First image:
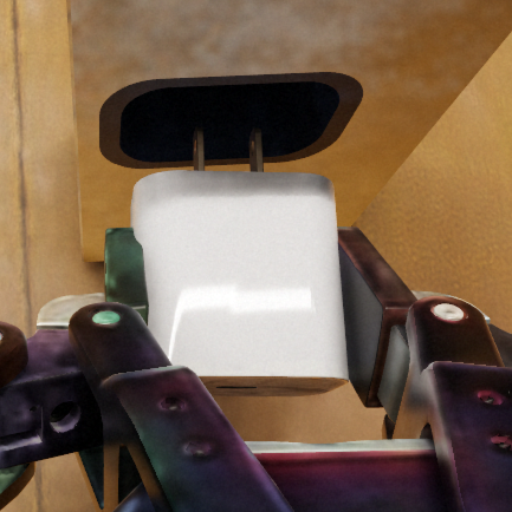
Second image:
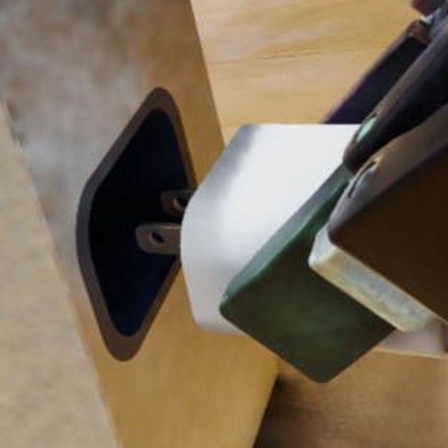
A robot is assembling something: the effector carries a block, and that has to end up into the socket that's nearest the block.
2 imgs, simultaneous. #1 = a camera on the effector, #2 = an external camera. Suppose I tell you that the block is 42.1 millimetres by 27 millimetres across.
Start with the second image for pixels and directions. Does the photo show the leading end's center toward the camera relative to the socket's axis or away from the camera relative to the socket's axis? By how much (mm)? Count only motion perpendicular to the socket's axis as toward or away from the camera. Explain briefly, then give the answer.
The second image: leading end at [150, 218], socket at [145, 217]
The first image: leading end at [226, 130], socket at [225, 125]
Let g be the gap along the axis, d the offset away from the second image's camera, and s the offset downward in the second image
s ≈ 0.3 mm
In the second image it looks 1.1 mm out along the axis: 0.91 g + 0.41 d = 1.1
In the first image it looks 0.0 mm across the axis (right is positive): 0.69 d - 0.72 s = 0.0
Solving: g = 1.1 mm, d = 0.3 mm
So: away, 0.3 mm
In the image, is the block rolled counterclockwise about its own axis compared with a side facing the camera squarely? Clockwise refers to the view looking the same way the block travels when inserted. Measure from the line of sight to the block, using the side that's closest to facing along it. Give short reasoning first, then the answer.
Across its leading end, its midline runs from [147, 205] to [153, 231]
Square to the camera, that would run from [151, 203] to [149, 234]
So it's rolled about 34° counterclockwise
So: yes
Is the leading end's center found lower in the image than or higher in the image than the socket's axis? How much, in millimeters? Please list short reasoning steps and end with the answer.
Leading end at [150, 218], socket at [145, 217]
Gap along the axis ≈ 1.0 mm
Pushed straight in, it lands at [145, 218]
Its miss has a component of 1.3 px down in the image
Scale that way ≈ 5.11 px/mm
Offset = 1.3 / 5.11 = 0.3 mm
So: lower, 0.3 mm
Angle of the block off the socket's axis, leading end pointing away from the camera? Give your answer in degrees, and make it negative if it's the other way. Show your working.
If it were straight, the block would be seen about 66° from end-on
It's seen about 64° from end-on
Its tail end leans 66 - 64 = 2° toward the camera, so its leading end points away from the camera
So: 2
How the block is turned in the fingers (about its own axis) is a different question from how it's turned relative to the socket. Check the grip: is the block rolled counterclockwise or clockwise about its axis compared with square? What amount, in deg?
clockwise, 1 deg
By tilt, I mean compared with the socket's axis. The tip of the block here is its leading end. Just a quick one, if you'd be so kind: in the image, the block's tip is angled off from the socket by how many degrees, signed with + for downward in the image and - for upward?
-4°
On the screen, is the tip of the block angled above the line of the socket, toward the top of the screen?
Yes
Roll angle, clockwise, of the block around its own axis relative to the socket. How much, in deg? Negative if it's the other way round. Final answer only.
1
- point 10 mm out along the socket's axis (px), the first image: [230, 166]
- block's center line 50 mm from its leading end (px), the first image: [235, 351]
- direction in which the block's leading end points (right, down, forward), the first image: [0.00, -0.97, 0.24]
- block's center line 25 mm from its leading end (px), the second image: [273, 225]
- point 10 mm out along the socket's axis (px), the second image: [192, 216]
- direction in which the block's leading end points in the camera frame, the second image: [-0.87, -0.02, 0.49]
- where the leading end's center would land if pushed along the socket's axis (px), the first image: [225, 126]
